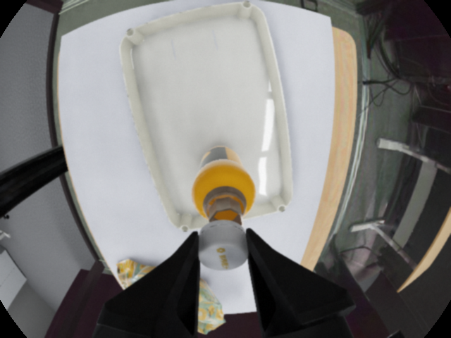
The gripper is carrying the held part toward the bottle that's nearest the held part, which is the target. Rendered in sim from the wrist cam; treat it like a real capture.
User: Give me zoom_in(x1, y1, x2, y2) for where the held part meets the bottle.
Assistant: zoom_in(180, 160, 280, 260)
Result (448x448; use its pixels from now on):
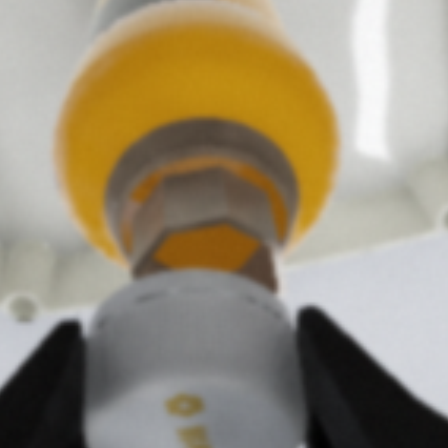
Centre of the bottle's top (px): (210, 282)
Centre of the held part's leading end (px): (190, 341)
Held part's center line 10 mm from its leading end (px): (193, 393)
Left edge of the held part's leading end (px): (87, 346)
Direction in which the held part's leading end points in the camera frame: [-0.05, -0.46, 0.88]
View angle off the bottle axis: 38 degrees
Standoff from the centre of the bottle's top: 12.1 mm
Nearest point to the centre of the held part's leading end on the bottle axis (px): (215, 330)
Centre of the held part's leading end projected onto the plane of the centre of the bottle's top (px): (187, 292)
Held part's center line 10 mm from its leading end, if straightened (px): (194, 387)
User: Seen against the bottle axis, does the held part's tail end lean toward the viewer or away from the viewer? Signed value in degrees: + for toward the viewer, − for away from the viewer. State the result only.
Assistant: -7
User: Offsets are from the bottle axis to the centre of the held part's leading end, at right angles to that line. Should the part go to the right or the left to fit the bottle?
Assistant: It should go to the right.
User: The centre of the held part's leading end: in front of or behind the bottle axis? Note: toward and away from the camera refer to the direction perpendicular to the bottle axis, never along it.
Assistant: Behind
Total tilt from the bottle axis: 7 degrees
